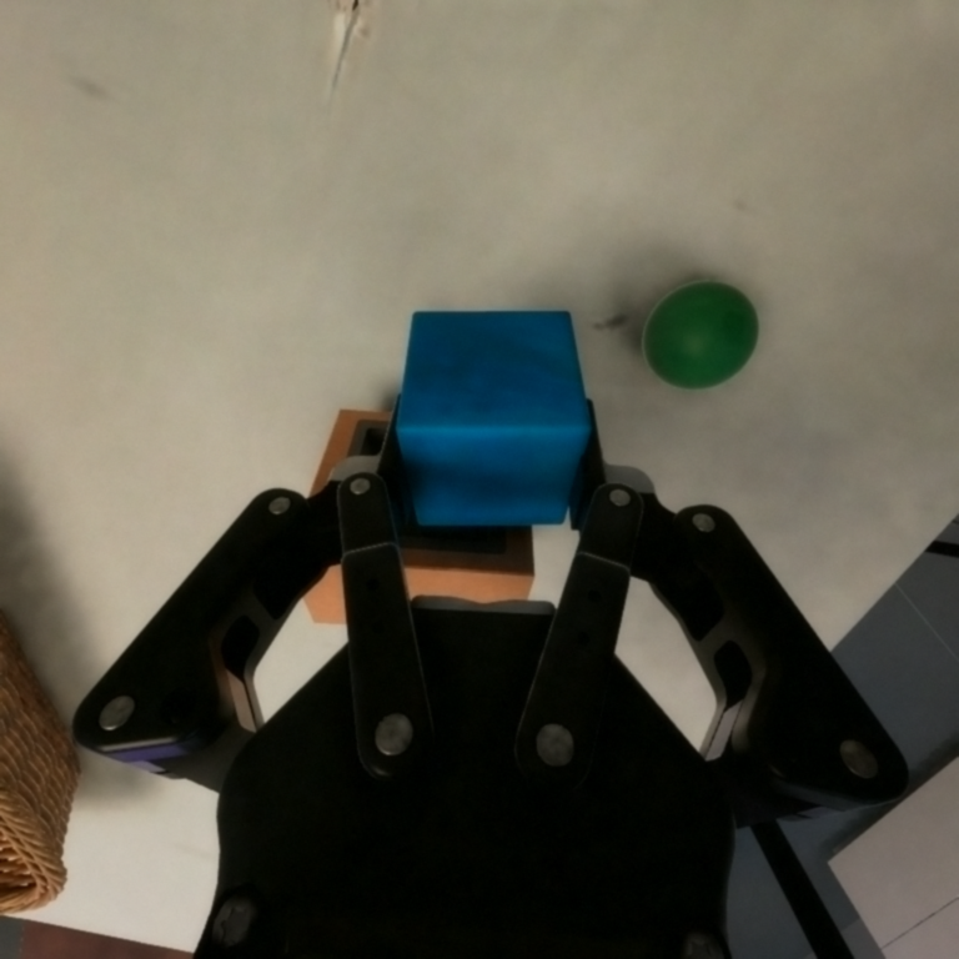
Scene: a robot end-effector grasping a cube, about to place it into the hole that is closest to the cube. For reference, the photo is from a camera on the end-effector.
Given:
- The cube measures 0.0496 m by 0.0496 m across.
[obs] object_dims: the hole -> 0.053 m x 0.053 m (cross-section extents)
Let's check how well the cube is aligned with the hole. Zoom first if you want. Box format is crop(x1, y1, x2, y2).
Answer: crop(140, 170, 670, 700)
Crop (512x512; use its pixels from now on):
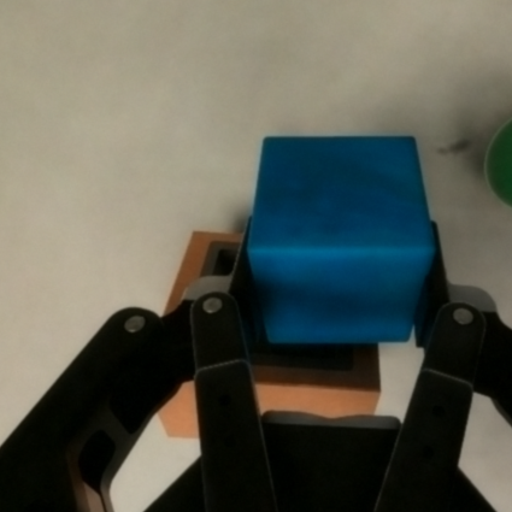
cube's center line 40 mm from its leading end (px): (339,210)
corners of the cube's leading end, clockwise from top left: (277,240), (396,239), (409,344), (268,344)
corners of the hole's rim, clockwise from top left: (219,248), (341,257), (339,359), (190,349)
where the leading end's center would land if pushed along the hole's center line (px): (335,303)
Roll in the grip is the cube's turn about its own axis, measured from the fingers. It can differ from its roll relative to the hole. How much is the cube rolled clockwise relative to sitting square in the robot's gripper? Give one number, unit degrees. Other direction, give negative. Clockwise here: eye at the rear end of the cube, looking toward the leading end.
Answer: -3
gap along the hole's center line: 9 mm
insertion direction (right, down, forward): [-0.07, 0.66, 0.75]
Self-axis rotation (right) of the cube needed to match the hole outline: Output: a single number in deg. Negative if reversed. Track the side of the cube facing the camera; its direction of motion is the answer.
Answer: -2
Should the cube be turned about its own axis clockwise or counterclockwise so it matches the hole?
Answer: clockwise
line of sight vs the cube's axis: 36 degrees
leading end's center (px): (337,287)
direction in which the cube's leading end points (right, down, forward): [0.01, 0.57, 0.82]
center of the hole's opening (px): (274,298)
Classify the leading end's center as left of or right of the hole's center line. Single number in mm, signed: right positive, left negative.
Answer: +25
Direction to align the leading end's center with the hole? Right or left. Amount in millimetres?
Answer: left, 25 mm
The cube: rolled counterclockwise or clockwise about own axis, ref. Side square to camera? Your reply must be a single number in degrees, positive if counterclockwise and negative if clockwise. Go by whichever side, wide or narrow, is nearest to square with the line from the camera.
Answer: +2
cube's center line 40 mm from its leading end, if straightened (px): (349,201)
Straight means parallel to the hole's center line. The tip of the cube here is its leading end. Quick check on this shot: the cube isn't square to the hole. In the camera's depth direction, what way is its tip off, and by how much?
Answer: Away from the camera, 6°
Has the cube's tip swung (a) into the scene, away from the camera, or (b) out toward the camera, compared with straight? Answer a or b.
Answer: a
